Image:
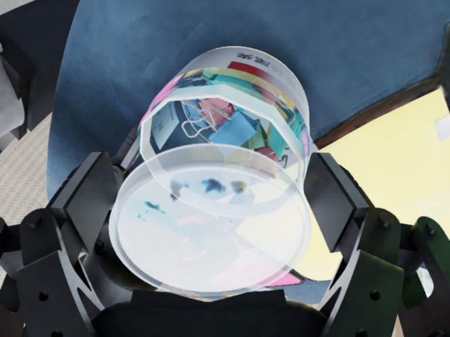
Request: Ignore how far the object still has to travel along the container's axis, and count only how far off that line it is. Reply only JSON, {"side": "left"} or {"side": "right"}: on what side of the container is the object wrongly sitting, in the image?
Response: {"side": "right"}
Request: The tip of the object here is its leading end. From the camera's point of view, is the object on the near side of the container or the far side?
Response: The far side.
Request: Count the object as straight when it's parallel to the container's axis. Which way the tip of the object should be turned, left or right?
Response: It should be turned to the right.
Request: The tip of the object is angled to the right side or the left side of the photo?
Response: It is angled to the left side.
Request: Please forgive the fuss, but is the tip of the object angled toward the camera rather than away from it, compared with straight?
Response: No
